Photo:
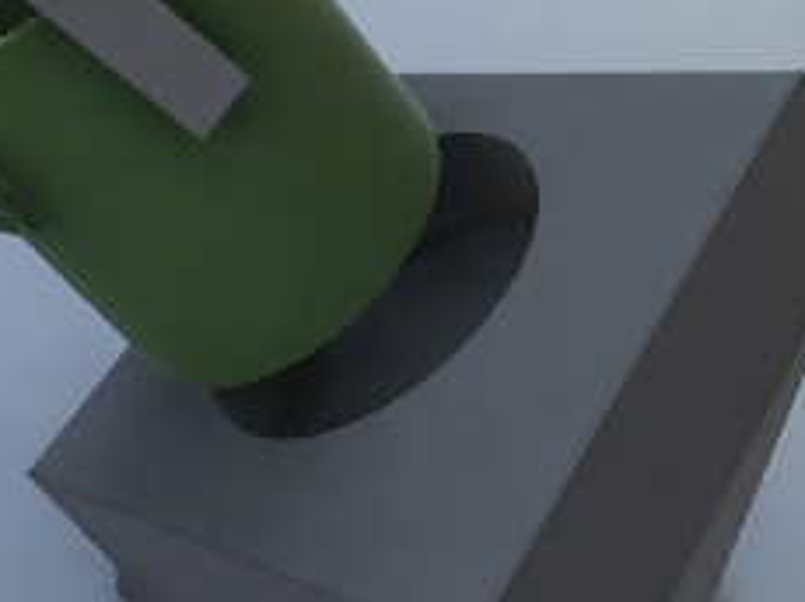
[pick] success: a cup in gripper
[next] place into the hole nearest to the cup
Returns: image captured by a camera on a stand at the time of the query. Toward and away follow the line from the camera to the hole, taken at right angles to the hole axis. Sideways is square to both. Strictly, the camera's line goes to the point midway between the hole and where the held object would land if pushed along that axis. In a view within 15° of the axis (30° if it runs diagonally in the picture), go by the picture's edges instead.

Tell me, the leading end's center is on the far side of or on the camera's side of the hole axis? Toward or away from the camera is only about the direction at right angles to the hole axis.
Far side

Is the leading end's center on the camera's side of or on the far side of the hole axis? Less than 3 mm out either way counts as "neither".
Far side

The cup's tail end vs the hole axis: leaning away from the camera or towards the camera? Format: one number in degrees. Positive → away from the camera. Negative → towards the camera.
-6

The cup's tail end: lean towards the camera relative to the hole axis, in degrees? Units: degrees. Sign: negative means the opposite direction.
6
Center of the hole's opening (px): [370, 273]
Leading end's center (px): [286, 230]
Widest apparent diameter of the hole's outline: 398 px
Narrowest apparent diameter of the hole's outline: 209 px
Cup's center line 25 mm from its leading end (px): [218, 154]
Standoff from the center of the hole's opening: 8.2 mm
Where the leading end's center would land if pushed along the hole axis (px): [307, 257]
